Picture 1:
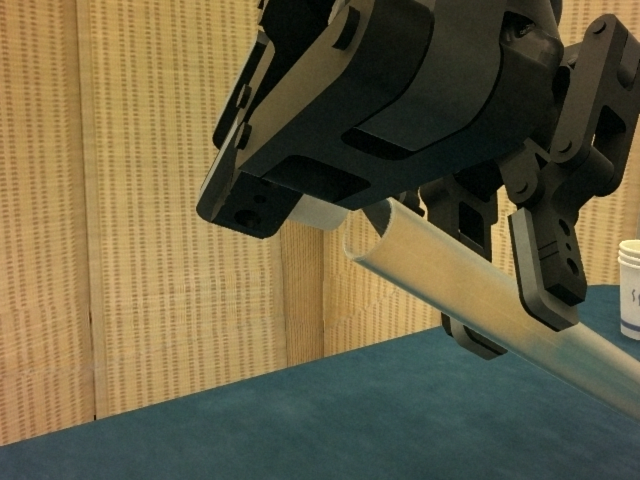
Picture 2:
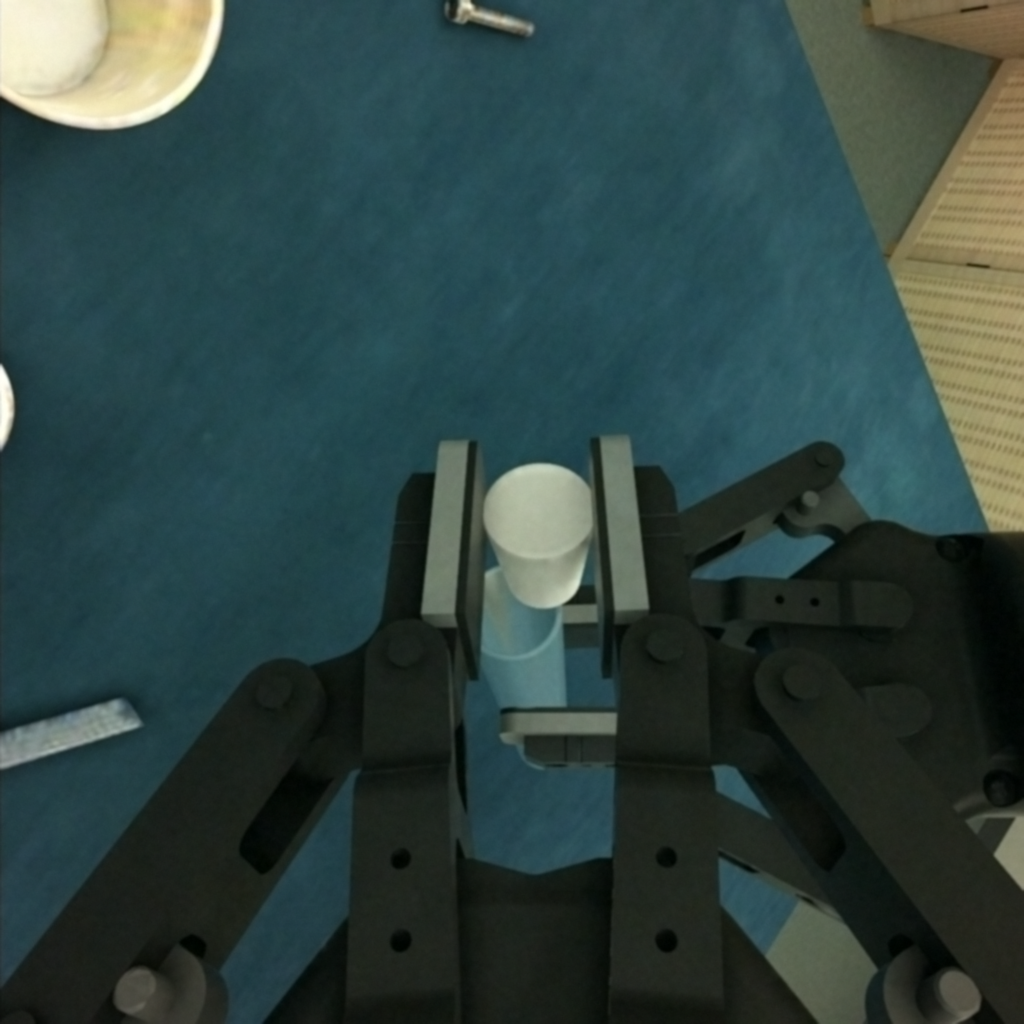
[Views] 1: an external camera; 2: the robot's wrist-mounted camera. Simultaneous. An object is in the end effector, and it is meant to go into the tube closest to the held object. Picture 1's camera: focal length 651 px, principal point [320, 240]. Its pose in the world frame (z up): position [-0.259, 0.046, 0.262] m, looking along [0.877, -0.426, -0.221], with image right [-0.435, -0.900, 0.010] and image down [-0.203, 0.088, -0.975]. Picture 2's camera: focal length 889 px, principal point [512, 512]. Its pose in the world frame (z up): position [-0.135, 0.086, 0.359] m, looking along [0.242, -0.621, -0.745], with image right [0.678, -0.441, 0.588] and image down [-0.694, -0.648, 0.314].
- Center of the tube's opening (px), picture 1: [366, 225]
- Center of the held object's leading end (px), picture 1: [340, 207]
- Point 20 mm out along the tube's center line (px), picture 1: [311, 191]
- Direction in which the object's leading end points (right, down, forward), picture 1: [0.86, 0.36, 0.37]
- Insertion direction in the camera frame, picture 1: [0.76, 0.44, 0.48]
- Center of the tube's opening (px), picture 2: [511, 609]
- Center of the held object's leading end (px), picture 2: [543, 576]
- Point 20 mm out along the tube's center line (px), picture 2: [504, 579]
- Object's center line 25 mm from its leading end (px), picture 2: [539, 512]
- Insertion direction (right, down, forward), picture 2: [0.07, 0.39, 0.92]
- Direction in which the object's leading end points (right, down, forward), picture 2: [0.06, 0.53, 0.84]
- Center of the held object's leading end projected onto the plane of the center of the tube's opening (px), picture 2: [544, 584]
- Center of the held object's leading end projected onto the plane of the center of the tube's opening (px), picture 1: [353, 215]

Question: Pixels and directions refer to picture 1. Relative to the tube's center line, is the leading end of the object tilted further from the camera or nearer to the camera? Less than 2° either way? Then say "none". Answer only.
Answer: Nearer

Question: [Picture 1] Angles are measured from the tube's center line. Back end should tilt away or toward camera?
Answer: toward

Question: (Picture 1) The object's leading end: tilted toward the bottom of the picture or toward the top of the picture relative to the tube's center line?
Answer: Up

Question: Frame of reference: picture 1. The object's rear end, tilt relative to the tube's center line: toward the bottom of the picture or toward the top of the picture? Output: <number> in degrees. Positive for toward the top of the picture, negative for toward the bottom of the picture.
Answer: -7

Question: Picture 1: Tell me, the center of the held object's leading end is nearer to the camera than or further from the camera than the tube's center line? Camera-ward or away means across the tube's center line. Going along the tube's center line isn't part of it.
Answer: Further

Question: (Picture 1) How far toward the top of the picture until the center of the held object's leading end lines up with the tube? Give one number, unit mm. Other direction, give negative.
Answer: -0.5
